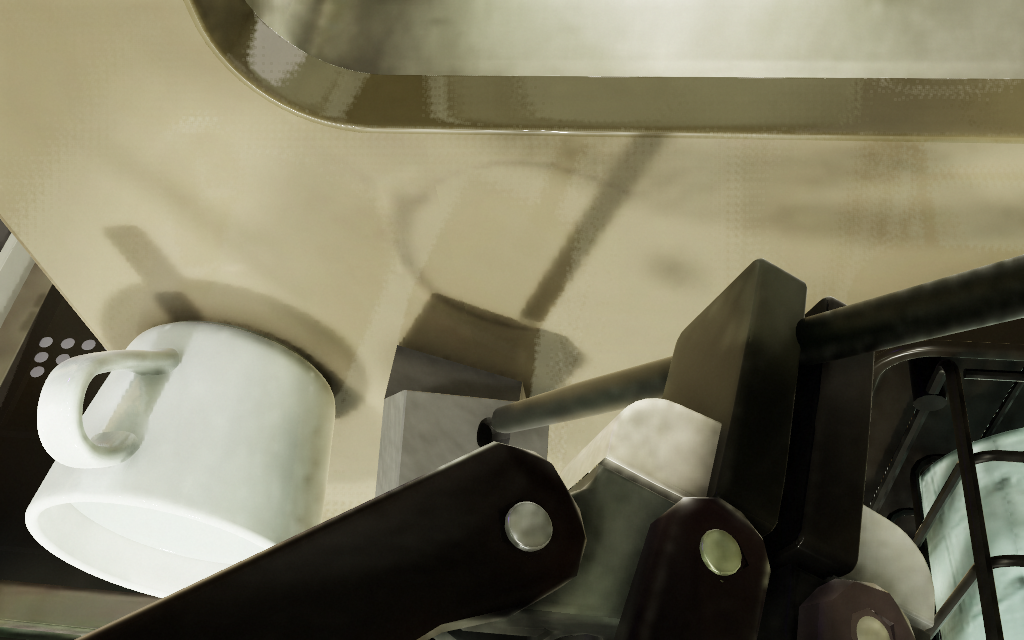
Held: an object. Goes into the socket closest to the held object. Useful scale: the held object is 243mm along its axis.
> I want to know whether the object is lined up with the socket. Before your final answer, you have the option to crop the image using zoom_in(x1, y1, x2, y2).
zoom_in(450, 350, 570, 470)
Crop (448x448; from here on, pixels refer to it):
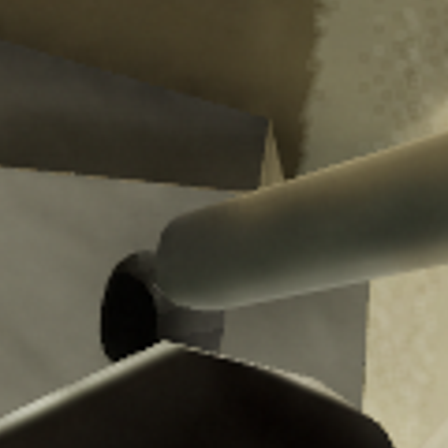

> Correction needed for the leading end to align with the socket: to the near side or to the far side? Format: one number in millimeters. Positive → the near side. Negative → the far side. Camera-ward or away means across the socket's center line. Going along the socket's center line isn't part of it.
+3

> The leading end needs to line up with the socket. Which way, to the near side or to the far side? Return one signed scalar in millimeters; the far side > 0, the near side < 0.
-3

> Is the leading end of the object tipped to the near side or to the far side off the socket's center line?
Far side
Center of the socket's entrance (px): (163, 317)
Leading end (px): (199, 262)
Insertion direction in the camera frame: [-0.32, 0.17, 0.93]
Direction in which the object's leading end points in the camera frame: [-0.23, 0.16, 0.96]
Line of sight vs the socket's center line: 18 degrees
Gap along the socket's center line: 3 mm
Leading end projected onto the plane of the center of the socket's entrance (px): (188, 264)
